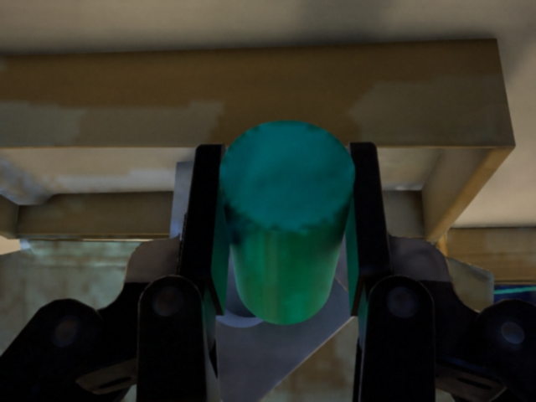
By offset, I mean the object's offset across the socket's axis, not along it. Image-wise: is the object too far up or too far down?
Too far up

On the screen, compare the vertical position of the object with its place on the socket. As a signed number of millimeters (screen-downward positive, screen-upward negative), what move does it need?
+3 mm

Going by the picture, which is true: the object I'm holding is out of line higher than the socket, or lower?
higher

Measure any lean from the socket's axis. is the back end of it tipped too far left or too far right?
right

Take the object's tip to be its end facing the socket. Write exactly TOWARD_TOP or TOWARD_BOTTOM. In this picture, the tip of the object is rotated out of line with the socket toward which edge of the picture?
TOWARD_BOTTOM

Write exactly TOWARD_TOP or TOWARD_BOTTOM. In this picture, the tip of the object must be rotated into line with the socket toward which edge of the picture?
TOWARD_TOP

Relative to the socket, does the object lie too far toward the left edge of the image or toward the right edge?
It lies too far toward the right edge.

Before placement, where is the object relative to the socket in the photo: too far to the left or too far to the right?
It's too far to the right.
